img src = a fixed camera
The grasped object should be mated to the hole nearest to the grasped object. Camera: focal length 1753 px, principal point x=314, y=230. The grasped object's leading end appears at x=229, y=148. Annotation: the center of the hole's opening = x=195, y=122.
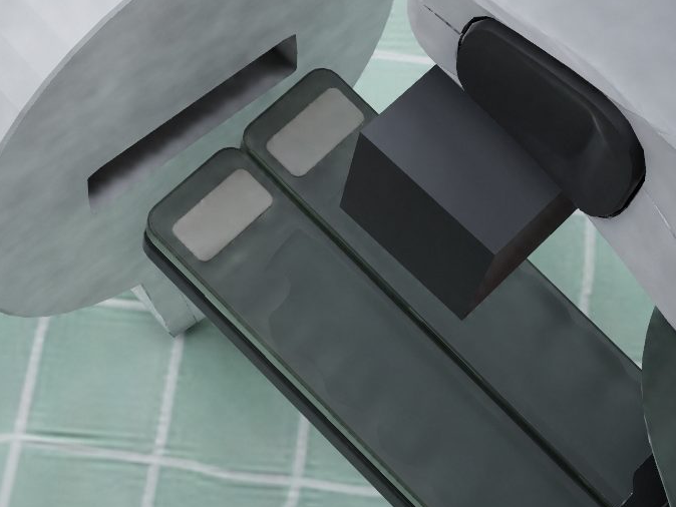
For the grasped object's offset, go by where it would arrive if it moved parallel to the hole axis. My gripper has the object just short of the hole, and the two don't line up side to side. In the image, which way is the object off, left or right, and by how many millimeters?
Right, 1.4 mm

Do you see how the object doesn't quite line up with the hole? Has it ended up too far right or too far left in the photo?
It's ended up too far right.

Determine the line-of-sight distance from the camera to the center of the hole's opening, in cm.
41.2 cm

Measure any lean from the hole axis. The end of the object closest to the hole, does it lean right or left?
It leans left.

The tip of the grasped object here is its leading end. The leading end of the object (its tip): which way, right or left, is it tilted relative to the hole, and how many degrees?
Left, 2°

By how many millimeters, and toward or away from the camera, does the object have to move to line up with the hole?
0.9 mm toward the camera.

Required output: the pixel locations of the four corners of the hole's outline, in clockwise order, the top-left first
x=84, y=178, x=298, y=29, x=296, y=70, x=91, y=215

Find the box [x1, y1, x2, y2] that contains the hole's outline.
[84, 29, 298, 215]

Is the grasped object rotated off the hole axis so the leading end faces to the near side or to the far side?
near side

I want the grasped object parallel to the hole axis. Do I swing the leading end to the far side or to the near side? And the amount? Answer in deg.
far side, 12°

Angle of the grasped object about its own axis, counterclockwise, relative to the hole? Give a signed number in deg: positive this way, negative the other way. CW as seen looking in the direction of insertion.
-1

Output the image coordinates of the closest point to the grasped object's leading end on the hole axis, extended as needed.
x=223, y=151

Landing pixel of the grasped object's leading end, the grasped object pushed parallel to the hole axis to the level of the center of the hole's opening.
x=200, y=119
